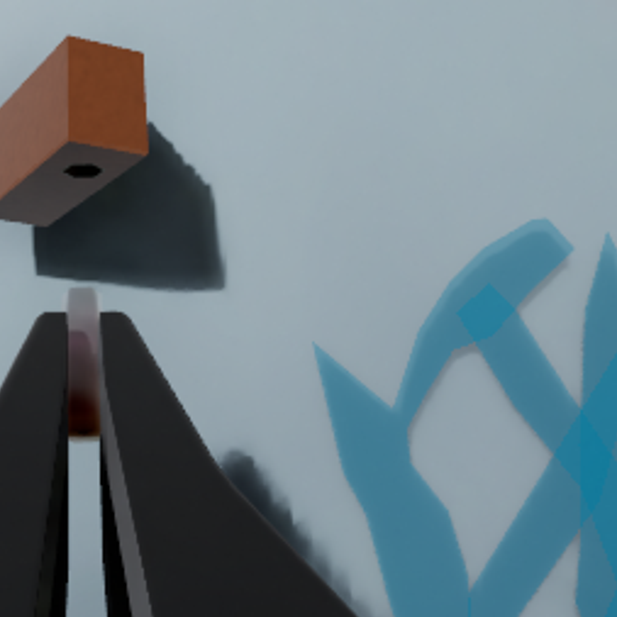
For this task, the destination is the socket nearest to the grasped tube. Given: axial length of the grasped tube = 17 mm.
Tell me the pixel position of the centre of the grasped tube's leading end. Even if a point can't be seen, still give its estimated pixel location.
[82, 295]
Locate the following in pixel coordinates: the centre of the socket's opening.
[83, 171]
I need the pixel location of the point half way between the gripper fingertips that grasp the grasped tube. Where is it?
[83, 352]
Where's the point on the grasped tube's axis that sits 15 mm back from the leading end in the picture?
[84, 418]
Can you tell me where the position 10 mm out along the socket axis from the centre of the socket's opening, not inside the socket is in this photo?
[83, 239]
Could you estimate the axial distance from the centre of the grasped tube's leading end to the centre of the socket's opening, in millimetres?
19.5 mm
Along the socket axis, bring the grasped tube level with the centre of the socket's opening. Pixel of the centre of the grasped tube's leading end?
[80, 149]
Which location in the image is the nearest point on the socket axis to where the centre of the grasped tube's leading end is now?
[84, 310]
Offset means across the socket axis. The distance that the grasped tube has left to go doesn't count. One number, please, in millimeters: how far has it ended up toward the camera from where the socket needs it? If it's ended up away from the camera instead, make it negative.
+7.9 mm
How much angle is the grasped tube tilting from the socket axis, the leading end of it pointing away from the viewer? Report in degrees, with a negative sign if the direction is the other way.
12
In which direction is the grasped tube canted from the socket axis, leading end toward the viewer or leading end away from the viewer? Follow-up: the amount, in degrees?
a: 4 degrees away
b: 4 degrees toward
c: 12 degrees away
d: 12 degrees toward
c
